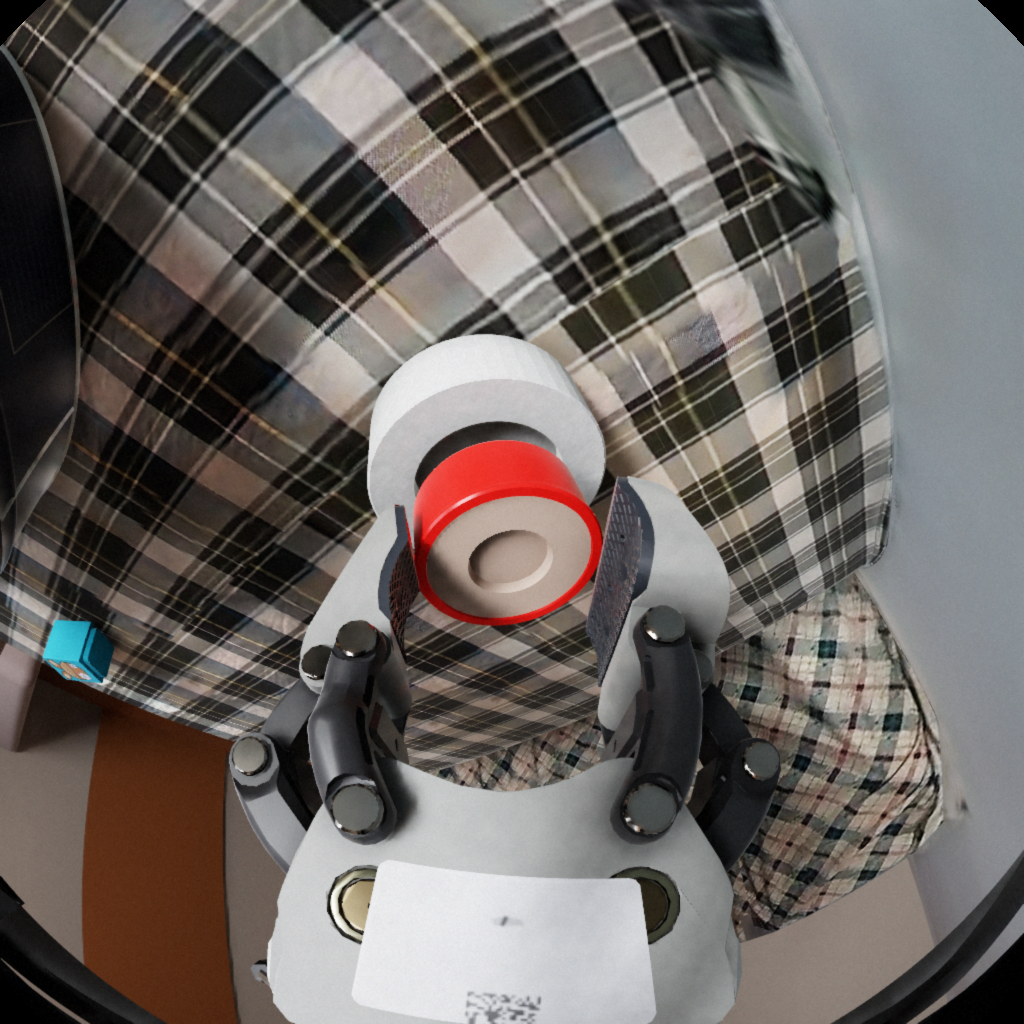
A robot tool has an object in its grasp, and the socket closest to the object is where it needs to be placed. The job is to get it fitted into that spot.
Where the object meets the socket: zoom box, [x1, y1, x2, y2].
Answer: [310, 290, 670, 650]
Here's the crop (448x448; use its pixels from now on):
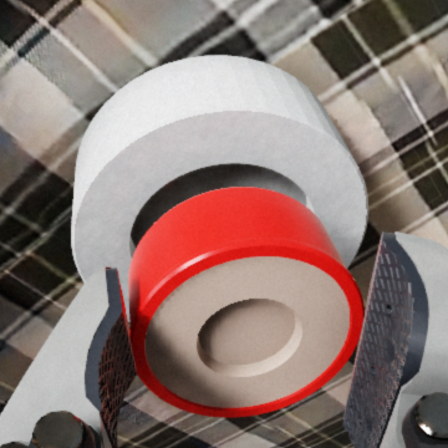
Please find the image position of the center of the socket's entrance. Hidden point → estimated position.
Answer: (224, 241)
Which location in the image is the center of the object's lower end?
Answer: (232, 274)
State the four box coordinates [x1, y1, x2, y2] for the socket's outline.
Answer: [130, 164, 315, 305]
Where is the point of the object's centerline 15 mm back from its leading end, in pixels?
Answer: (243, 314)
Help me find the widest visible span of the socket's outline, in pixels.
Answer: 189
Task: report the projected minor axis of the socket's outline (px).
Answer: 139
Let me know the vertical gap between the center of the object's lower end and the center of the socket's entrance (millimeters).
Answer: 18.8
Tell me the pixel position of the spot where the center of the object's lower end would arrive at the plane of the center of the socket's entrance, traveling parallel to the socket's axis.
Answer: (221, 226)
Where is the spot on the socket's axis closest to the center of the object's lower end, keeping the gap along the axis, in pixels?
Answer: (235, 290)
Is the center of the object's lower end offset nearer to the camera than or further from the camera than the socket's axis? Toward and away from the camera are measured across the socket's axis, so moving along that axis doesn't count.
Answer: nearer
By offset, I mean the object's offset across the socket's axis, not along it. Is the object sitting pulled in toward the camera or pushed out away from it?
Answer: Pulled in toward the camera, 5.9 mm.
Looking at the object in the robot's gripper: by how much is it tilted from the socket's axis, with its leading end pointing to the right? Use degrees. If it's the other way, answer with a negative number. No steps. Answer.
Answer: -1
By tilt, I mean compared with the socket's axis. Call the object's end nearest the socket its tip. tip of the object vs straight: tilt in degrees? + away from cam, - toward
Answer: +7°
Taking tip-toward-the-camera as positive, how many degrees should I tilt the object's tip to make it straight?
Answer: 7 degrees
